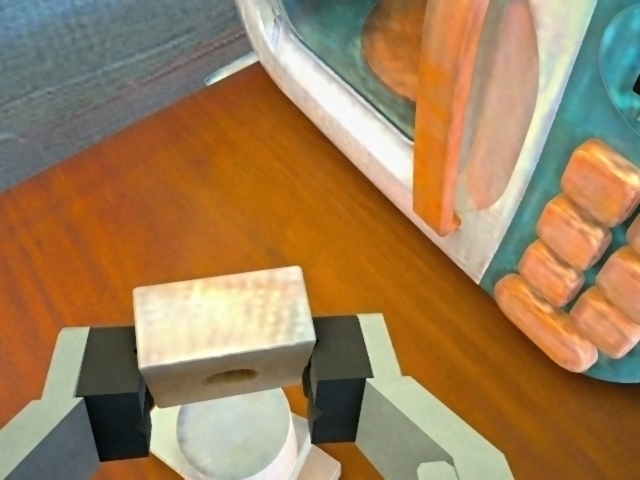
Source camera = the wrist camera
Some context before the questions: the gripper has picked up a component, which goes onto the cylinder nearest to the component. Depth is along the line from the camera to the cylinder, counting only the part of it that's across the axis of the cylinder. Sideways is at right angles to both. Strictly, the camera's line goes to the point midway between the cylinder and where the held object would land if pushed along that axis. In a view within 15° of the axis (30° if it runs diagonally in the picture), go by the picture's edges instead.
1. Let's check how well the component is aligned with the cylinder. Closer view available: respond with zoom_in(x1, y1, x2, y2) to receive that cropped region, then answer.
zoom_in(160, 220, 420, 480)
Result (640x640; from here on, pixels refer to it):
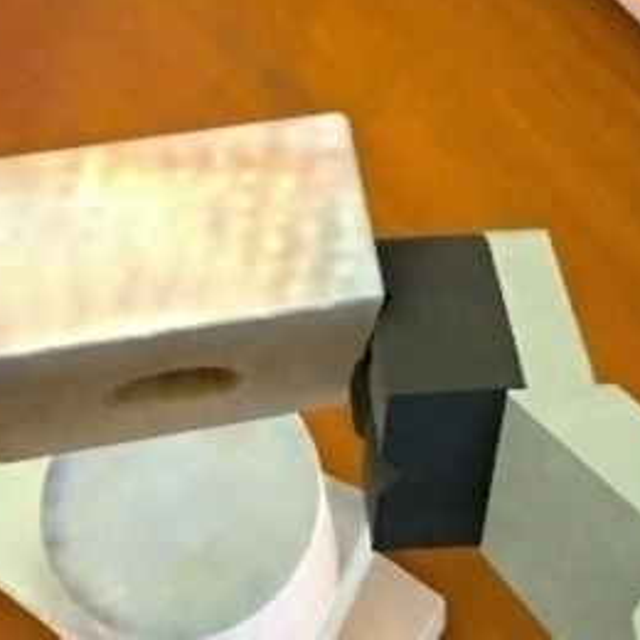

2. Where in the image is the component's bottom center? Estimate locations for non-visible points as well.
(163, 352)

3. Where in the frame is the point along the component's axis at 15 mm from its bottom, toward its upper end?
(161, 295)

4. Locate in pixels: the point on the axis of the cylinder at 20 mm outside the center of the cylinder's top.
(149, 434)

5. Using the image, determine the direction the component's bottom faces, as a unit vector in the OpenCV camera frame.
[-0.12, 0.46, 0.88]

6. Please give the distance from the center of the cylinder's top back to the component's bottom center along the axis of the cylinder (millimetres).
32.1

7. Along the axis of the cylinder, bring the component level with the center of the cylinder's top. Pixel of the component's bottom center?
(211, 462)

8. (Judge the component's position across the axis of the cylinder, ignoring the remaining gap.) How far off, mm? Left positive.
-4.1 mm

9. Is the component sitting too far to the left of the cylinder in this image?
No

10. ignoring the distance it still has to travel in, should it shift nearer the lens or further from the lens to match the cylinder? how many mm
nearer the lens, 1.6 mm

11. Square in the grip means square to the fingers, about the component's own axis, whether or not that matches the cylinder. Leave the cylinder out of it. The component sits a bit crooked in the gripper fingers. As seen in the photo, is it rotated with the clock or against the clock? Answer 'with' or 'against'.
against

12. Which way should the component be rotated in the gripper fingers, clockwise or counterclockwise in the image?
Clockwise

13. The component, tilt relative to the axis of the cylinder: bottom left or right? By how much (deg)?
5.4 deg left

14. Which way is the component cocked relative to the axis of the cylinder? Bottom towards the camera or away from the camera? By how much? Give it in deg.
7.3 deg away

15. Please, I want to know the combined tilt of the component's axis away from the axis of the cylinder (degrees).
9.1
